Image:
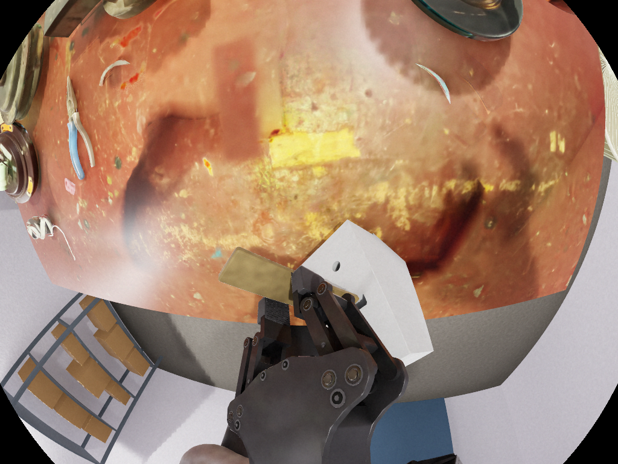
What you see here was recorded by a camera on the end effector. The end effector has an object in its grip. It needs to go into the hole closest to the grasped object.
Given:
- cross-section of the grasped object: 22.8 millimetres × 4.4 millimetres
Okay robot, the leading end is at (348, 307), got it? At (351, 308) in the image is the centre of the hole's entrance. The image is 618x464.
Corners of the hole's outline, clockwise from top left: (337, 312), (363, 292), (367, 303), (340, 322)
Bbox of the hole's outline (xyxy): [337, 292, 367, 322]
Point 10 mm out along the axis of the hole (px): (342, 306)
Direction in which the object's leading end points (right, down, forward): [0.74, 0.41, 0.54]
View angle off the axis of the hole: 40.8°
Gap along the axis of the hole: 1.4 mm
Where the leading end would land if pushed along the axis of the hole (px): (350, 307)
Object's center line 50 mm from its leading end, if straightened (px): (294, 294)
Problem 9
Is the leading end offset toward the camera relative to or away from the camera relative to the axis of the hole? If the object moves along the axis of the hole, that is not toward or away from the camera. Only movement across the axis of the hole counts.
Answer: Away
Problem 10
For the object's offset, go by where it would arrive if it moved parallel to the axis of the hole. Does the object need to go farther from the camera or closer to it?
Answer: Closer to the camera, by 1.8 mm.
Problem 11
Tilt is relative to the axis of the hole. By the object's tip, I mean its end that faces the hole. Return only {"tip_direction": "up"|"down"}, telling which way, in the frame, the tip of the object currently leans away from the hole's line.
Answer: {"tip_direction": "down"}
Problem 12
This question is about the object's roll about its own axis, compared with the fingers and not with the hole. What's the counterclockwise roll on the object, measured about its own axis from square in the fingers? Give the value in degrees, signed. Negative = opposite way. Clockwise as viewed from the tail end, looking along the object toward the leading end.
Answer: 9.8
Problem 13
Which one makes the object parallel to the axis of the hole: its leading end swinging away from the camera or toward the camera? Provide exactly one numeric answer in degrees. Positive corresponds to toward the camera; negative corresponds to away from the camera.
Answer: 0.5
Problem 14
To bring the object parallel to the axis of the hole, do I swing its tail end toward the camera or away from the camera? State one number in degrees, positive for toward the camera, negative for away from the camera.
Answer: -0.5
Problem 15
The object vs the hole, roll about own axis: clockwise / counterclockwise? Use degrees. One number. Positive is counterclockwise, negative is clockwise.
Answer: 10.9
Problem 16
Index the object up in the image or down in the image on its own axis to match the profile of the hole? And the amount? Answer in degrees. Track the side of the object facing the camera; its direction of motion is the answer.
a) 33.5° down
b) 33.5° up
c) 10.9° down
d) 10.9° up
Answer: c
